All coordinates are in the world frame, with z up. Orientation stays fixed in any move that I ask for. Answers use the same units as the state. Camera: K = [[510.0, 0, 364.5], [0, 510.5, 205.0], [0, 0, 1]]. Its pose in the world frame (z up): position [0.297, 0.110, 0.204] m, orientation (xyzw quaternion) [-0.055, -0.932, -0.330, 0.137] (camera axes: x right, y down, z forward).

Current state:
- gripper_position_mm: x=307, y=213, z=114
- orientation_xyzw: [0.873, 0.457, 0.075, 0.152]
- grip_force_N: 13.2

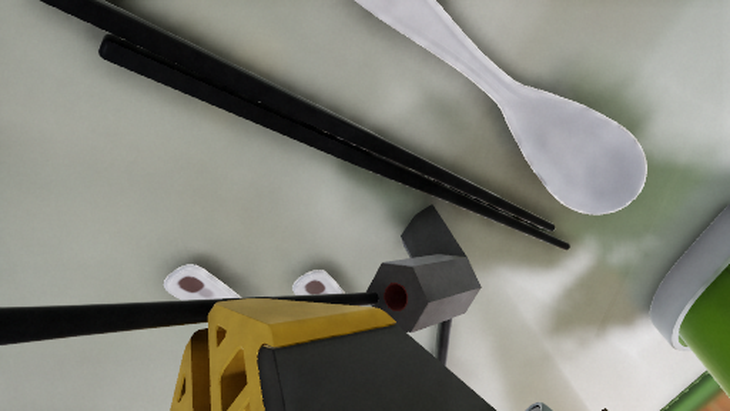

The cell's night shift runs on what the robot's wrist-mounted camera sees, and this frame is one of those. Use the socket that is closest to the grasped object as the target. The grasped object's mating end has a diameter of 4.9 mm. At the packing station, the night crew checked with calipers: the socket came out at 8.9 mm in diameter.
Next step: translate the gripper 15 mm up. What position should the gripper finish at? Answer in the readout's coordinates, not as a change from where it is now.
x=307, y=213, z=129
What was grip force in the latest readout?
13.2 N
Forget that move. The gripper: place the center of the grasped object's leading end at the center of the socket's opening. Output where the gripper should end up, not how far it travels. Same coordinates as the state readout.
x=301, y=209, z=119
